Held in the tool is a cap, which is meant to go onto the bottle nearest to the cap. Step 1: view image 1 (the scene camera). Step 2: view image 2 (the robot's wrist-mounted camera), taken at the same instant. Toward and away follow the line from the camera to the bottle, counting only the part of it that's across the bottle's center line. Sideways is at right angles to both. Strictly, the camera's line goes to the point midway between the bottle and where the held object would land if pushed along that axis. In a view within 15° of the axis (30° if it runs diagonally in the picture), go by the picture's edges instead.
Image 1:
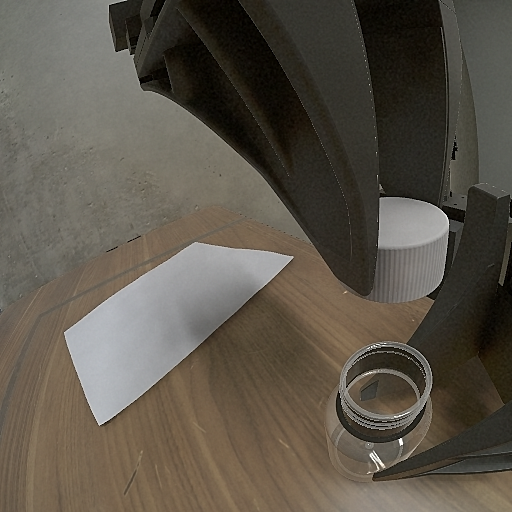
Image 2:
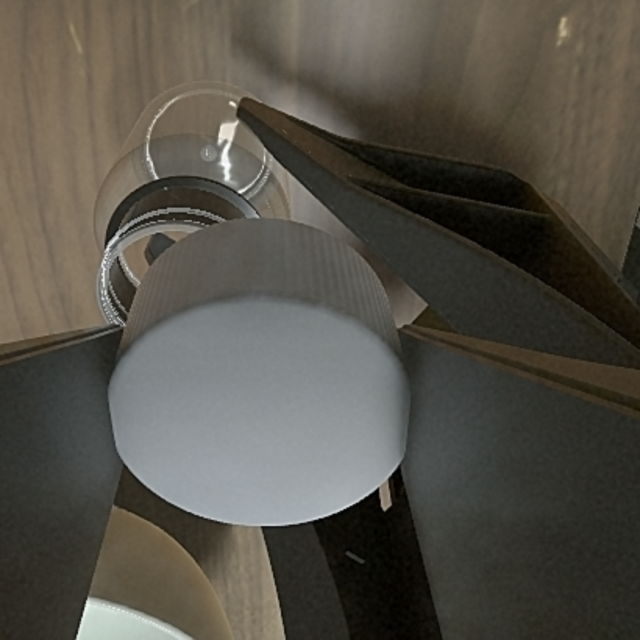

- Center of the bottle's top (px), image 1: [387, 376]
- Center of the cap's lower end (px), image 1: [392, 267]
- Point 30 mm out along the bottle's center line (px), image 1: [397, 311]
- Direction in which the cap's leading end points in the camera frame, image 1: [0.25, 0.86, 0.45]
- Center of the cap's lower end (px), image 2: [265, 331]
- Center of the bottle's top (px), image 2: [178, 297]
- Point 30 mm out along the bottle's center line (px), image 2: [155, 411]
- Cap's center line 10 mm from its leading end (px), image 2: [266, 380]
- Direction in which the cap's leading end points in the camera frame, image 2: [0.03, -0.44, 0.90]
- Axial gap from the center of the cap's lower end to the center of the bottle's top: 29 mm
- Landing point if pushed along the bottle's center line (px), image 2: [265, 232]
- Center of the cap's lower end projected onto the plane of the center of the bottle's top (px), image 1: [387, 329]

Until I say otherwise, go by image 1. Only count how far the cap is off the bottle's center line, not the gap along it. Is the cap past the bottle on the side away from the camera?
Yes

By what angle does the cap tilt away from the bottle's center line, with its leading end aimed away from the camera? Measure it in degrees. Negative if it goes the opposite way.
0

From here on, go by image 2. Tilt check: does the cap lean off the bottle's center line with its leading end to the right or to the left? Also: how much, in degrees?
0°
